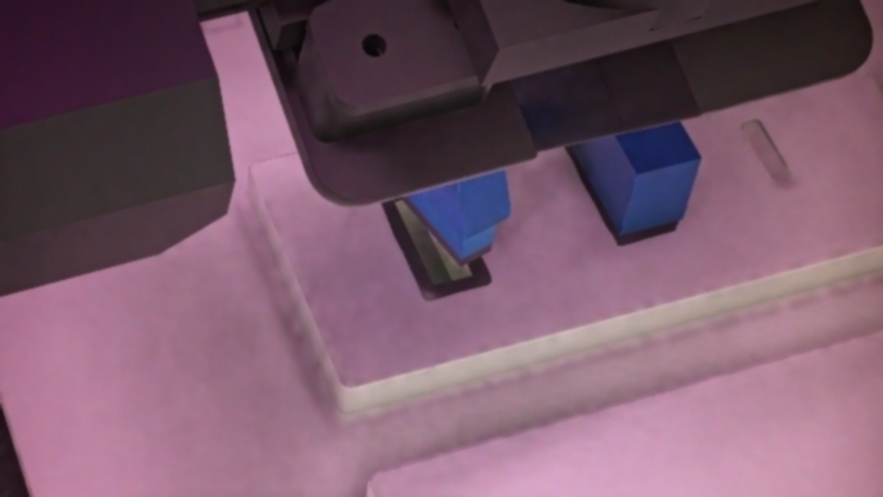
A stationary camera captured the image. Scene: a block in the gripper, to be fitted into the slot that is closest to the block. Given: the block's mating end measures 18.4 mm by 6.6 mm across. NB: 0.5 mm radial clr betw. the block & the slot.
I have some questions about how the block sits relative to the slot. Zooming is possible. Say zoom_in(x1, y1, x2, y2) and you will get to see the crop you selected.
zoom_in(310, 100, 530, 320)
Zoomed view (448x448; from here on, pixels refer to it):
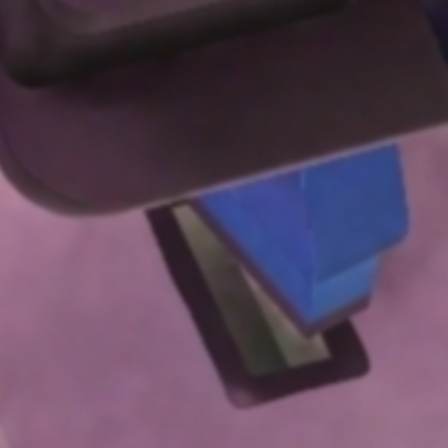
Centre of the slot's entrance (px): (250, 278)
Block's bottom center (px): (273, 249)
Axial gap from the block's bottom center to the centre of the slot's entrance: 1 mm
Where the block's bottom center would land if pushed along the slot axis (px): (271, 260)
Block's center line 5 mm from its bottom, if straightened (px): (278, 211)
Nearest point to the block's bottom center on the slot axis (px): (252, 267)
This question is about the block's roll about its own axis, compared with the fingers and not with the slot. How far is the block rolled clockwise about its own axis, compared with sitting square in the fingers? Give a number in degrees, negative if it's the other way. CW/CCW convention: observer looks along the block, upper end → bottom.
-13
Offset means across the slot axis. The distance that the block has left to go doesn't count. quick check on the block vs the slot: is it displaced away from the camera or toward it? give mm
away from the camera, 2 mm
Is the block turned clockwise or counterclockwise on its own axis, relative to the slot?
Counterclockwise
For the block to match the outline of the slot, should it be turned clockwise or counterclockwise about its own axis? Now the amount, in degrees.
Clockwise, 15°
